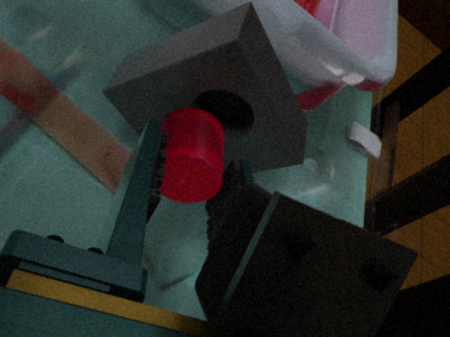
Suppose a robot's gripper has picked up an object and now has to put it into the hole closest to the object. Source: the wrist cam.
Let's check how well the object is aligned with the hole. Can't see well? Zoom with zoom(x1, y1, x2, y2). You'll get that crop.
zoom(110, 50, 280, 220)
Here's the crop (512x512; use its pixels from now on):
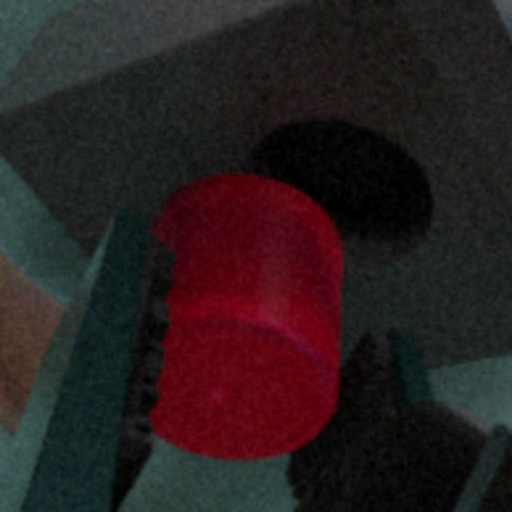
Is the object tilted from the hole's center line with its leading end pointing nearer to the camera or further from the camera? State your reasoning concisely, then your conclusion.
If it were straight, the object would be seen about 47° from end-on
It's seen about 42° from end-on
Its rear end leans 47 - 42 = 5° nearer to the camera, so its leading end points further from the camera
So: Further
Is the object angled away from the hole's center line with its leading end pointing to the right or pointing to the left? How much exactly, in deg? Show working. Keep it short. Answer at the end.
Leading end at (245, 249)
20 mm back along its center line: (229, 347)
If it were straight, that would be at (206, 348)
The difference has a component of 21.6 px to the right
At about 7.39 px/mm, that's 21.6 / 7.39 = 2.9 mm
Its rear end leans asin(2.9 / 20) = 8° that way, so its leading end points to the left
So: Left, 8°
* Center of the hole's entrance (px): (335, 198)
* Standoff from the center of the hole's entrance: 15.7 mm
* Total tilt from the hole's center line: 10°
